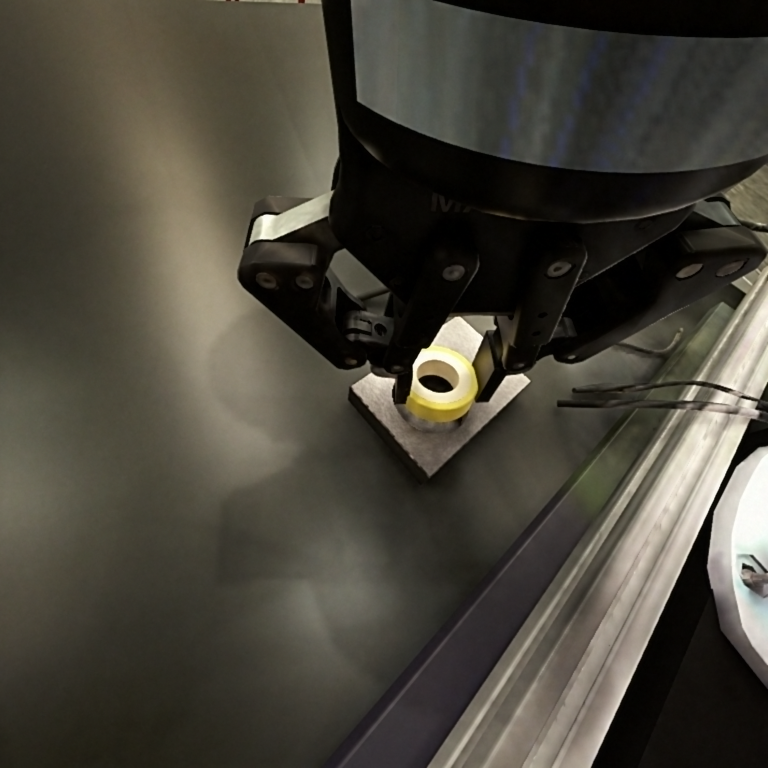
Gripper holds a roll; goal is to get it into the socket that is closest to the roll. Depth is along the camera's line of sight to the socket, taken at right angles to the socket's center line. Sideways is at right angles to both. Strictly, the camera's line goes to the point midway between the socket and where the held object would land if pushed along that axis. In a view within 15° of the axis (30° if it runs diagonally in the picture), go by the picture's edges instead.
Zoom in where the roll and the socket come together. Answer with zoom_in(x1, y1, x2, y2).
zoom_in(350, 340, 480, 470)
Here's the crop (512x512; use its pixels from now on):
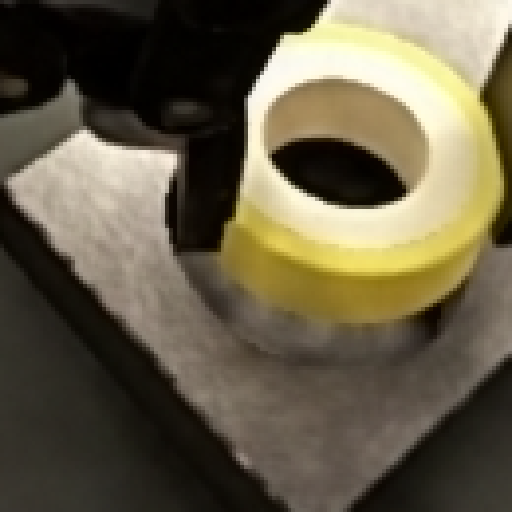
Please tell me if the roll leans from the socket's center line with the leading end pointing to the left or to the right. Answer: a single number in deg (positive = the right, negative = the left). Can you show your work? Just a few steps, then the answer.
Leading end at (331, 198)
10 mm back along its center line: (342, 161)
If it were straight, that would be at (353, 165)
The difference has a component of 10.8 px to the left
At about 7.38 px/mm, that's 10.8 / 7.38 = 1.5 mm
Its rear end leans asin(1.5 / 10) = 9° that way, so its leading end points to the right
So: 9
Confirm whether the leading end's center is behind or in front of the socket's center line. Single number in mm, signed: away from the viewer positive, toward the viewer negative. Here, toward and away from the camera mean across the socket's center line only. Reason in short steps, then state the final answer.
Leading end at (331, 198), socket at (318, 230)
Gap along the axis ≈ 3.3 mm
Pushed straight in, it lands at (324, 208)
Its miss has a component of 21.2 px away from the viewer
Scale that way ≈ 5.85 px/mm
Offset = 21.2 / 5.85 = 3.6 mm
So: 3.6
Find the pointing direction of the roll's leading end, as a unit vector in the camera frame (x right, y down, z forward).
[-0.02, 0.53, 0.85]
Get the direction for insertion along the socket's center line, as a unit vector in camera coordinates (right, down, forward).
[-0.16, 0.47, 0.87]
